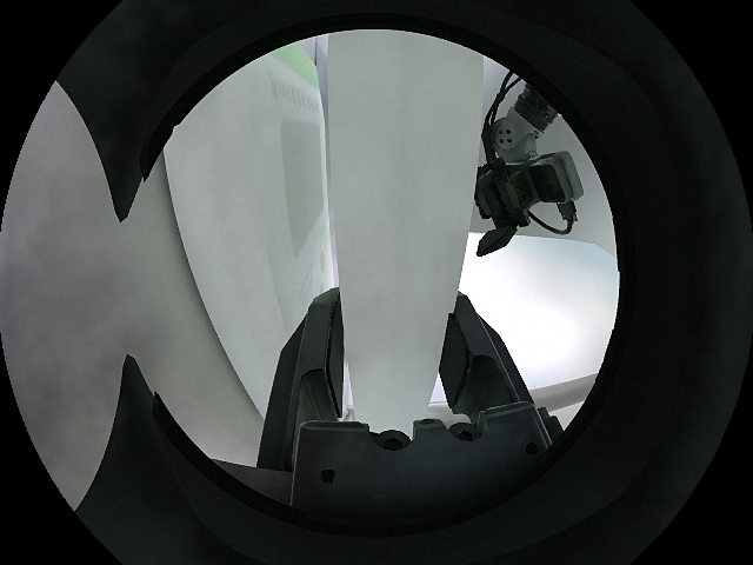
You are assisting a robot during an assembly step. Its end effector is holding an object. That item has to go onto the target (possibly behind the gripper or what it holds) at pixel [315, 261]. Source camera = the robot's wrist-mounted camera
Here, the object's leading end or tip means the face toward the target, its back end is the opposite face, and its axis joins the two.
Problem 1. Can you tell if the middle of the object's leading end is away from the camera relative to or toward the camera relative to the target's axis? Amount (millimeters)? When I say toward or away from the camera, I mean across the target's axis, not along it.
Hard to tell from this view: probably between 26.0 mm toward and 11.0 mm toward. I'd look again from closer, or from another side.
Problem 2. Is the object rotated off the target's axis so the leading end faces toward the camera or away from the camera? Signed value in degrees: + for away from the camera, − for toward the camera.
0
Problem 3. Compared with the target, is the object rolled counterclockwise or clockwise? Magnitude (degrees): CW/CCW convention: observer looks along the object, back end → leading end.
1° counterclockwise
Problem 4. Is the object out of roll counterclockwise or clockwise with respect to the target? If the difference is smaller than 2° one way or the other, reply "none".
none
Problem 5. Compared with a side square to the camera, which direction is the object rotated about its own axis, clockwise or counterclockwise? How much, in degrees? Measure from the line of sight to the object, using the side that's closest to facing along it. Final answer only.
26° counterclockwise
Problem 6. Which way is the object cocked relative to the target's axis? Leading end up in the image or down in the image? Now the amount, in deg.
1° down
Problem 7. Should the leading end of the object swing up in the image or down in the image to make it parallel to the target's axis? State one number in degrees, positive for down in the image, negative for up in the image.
-1
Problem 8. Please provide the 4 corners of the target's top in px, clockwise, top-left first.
[249, 77], [325, 111], [337, 311], [321, 437]
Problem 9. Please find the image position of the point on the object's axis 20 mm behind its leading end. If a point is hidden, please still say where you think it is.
[389, 247]
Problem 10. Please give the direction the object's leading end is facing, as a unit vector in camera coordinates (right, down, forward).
[-1.00, 0.02, -0.04]
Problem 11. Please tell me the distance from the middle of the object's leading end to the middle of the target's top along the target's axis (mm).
22.7
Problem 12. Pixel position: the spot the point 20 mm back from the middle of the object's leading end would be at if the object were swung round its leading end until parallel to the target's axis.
[389, 248]
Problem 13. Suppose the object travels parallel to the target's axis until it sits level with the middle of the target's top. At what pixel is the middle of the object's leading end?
[308, 249]
